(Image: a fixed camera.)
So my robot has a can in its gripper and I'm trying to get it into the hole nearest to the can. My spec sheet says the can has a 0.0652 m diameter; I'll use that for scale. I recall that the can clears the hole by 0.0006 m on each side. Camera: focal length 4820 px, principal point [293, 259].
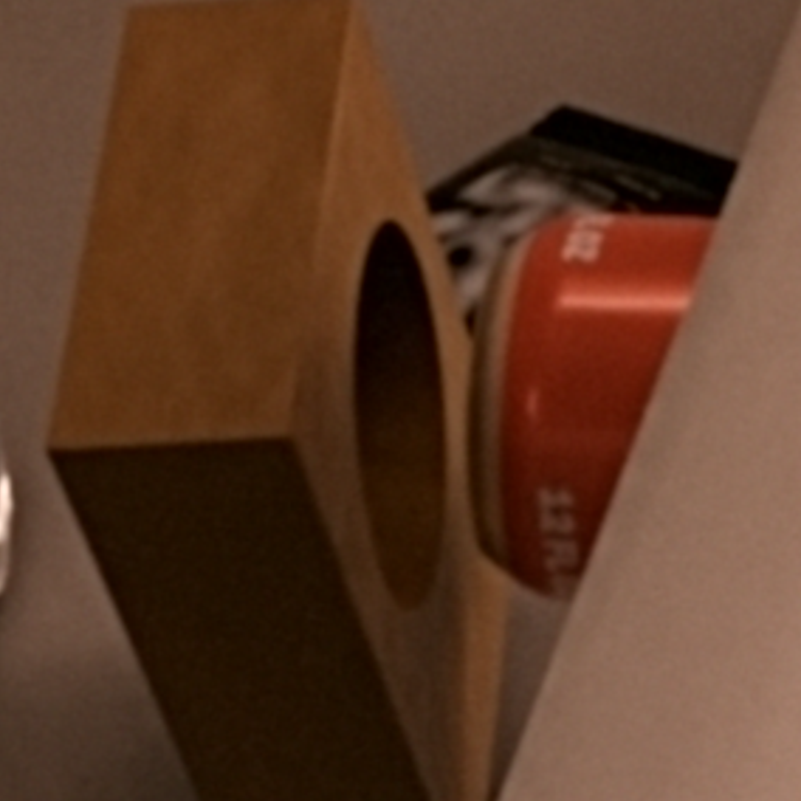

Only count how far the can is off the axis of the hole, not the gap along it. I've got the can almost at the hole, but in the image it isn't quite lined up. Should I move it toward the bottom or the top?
bottom
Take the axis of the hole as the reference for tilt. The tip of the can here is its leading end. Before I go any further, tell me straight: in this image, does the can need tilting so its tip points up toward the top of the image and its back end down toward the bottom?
No
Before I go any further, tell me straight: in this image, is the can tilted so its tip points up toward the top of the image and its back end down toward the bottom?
Yes
